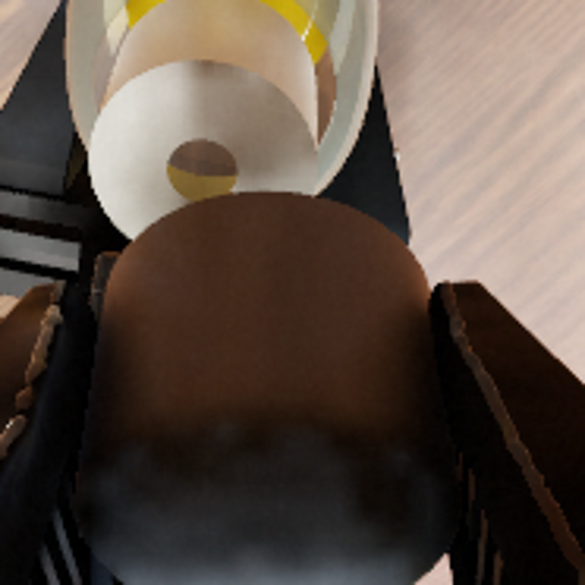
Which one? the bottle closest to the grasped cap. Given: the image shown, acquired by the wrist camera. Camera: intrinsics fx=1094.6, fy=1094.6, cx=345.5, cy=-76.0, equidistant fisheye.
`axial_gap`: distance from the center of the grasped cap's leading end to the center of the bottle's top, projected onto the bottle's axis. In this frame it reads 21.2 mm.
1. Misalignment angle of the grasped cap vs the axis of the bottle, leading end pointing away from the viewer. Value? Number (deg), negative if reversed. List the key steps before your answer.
Leading end at [268, 321]
20 mm back along its center line: [268, 478]
If it were straight, that would be at [267, 454]
The difference has a component of 25.5 px away from the viewer
At about 8.63 px/mm, that's 25.5 / 8.63 = 3.0 mm
Its tail end leans asin(3.0 / 20) = 9° that way, so its leading end points toward the viewer
Answer: -9
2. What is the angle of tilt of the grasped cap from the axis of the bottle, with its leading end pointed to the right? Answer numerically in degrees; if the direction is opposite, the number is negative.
-1
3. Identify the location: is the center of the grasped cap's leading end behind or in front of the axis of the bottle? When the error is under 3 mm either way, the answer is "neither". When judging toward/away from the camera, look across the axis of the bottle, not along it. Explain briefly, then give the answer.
Leading end at [268, 321], bottle at [202, 171]
Gap along the axis ≈ 21.2 mm
Pushed straight on, it lands at [269, 217]
Its miss has a component of 40.4 px away from the viewer
Scale that way ≈ 7.7 px/mm
Offset = 40.4 / 7.7 = 5.2 mm
Answer: Behind
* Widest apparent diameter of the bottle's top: 230 px
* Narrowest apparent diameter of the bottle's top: 202 px
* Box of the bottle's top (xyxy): [89, 64, 317, 268]
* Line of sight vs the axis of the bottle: 27 degrees
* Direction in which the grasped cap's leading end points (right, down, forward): [-0.05, -0.38, 0.92]
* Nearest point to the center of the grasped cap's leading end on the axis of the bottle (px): [188, 269]
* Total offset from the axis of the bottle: 9.6 mm
